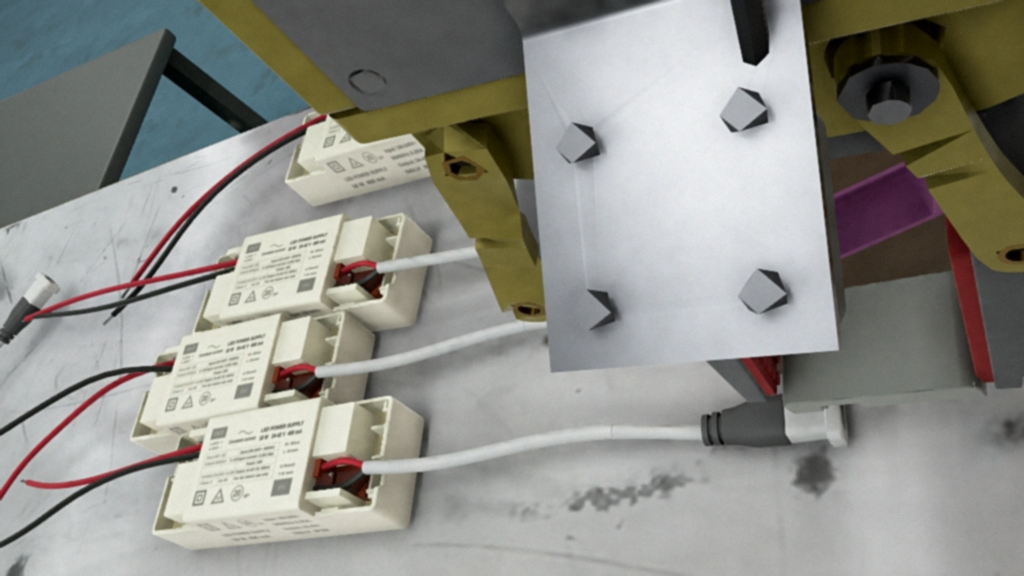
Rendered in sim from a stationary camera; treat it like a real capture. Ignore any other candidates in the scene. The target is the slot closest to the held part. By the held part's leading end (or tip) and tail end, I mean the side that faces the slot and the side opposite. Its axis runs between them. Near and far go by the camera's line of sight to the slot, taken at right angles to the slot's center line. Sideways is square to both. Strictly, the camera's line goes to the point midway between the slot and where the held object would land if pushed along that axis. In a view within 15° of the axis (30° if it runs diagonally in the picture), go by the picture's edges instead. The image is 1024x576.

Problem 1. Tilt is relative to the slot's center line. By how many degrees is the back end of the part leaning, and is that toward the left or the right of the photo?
20°, toward the left.
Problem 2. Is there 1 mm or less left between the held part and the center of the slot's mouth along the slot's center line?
No
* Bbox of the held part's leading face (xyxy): [781, 269, 974, 320]
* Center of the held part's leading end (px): [877, 296]
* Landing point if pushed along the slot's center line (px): [841, 224]
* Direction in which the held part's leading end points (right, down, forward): [0.07, -0.93, 0.36]
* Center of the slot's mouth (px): [841, 226]
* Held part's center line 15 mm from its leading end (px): [881, 361]
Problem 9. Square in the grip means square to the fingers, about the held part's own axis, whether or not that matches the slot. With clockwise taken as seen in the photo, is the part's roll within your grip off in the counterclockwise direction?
Yes
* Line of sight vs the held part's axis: 69°
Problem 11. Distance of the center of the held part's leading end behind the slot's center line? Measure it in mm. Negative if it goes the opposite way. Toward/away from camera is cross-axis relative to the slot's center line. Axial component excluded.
-0.5
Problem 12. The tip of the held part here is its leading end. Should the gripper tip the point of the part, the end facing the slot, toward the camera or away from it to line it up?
Away from it
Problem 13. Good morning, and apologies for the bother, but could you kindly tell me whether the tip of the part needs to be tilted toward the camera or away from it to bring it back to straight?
Away
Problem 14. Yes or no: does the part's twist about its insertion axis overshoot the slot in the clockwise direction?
No
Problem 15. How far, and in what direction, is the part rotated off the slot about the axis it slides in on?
8 degrees counterclockwise
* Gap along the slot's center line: 22.0 mm
